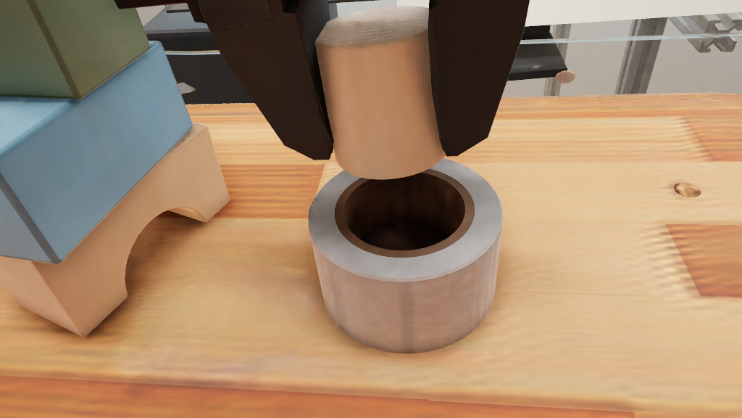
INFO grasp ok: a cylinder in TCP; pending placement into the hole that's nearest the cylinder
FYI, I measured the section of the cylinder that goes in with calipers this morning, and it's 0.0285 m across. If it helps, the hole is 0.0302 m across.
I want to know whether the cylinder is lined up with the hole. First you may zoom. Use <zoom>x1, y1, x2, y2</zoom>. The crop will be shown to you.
<zoom>210, 0, 560, 350</zoom>
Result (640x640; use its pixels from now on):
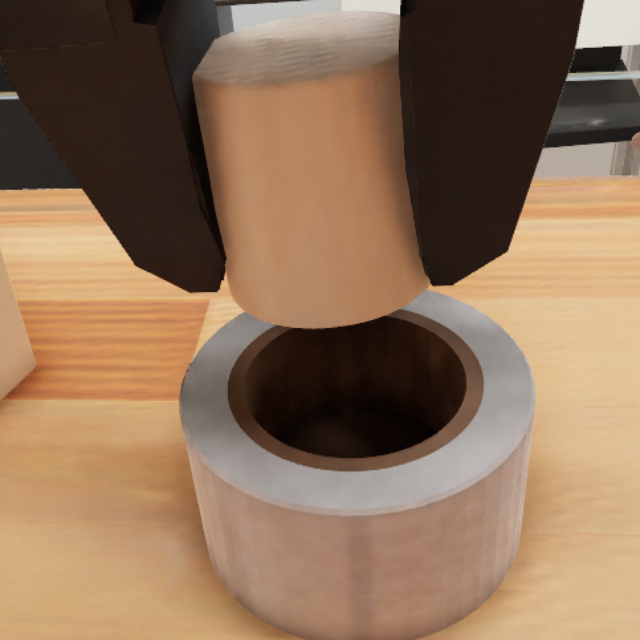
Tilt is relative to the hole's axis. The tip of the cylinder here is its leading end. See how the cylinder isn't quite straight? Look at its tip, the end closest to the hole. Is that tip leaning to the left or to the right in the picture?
Right
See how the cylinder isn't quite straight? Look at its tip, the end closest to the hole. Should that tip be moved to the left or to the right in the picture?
Left
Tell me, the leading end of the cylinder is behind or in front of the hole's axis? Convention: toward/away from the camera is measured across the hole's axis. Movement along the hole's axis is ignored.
behind
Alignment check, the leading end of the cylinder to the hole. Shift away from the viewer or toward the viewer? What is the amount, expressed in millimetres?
toward, 8.4 mm
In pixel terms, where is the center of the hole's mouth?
(354, 379)
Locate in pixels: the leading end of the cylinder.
(333, 274)
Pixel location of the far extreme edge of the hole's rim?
(349, 314)
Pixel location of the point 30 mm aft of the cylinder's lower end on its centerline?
(302, 48)
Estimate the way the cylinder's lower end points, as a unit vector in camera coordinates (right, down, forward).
[0.14, 0.81, 0.56]
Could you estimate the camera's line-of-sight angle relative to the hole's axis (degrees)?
50 degrees
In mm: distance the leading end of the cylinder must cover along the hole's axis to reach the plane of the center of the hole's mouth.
11.6 mm
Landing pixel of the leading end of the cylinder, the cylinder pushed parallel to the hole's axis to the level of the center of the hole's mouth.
(337, 342)
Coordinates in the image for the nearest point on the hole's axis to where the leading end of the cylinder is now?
(350, 310)
